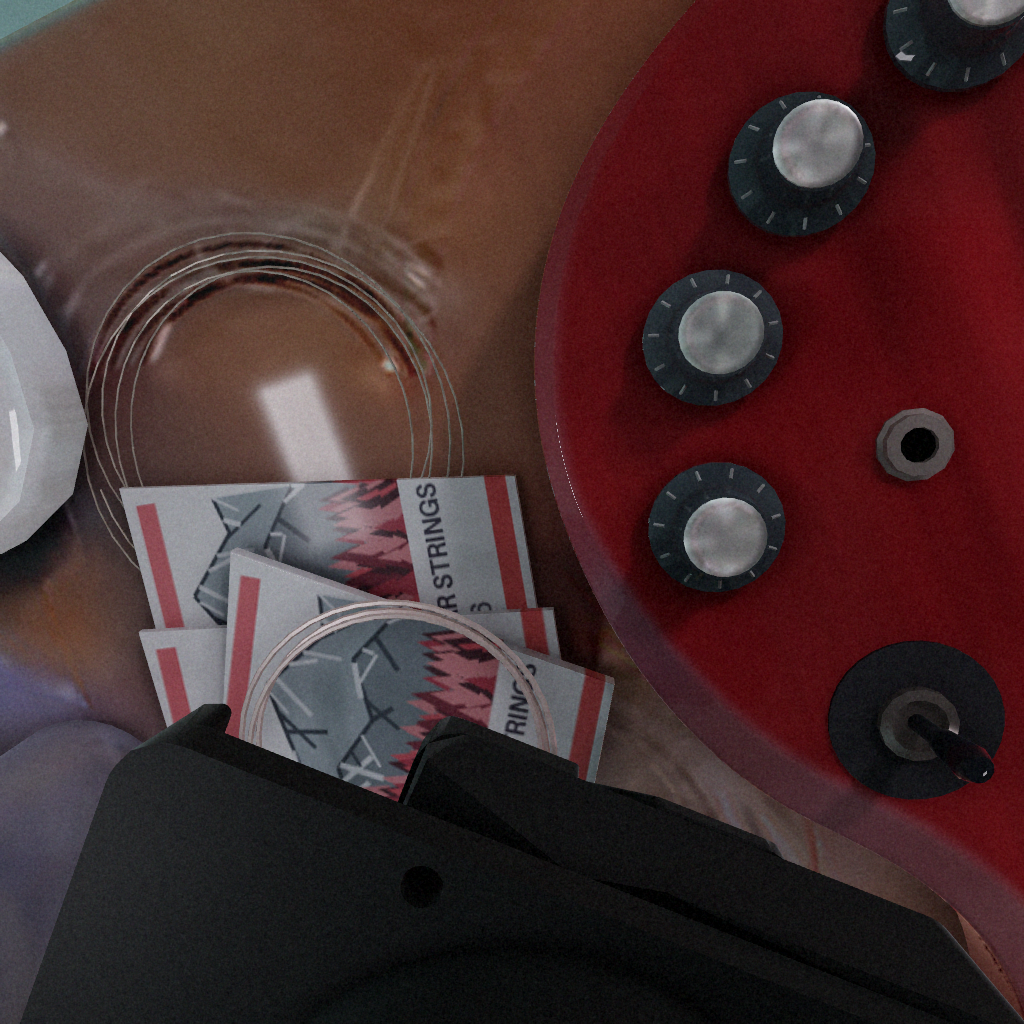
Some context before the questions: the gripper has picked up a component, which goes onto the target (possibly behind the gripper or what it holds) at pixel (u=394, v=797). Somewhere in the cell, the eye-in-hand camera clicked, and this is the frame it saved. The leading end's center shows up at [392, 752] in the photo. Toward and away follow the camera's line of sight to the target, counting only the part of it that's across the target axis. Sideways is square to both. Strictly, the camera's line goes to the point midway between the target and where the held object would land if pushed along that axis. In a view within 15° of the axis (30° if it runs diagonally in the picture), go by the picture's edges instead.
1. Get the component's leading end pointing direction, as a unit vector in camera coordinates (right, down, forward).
[0.09, -0.15, 0.98]

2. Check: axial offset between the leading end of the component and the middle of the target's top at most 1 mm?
no

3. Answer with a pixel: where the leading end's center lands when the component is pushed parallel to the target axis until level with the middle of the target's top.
[415, 705]

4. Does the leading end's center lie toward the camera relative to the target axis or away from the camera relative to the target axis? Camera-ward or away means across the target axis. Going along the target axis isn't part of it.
toward

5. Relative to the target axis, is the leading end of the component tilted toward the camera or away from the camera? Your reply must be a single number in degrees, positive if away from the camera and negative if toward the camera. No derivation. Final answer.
1

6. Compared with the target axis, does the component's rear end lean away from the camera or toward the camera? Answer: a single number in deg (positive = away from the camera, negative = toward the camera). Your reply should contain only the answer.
-1
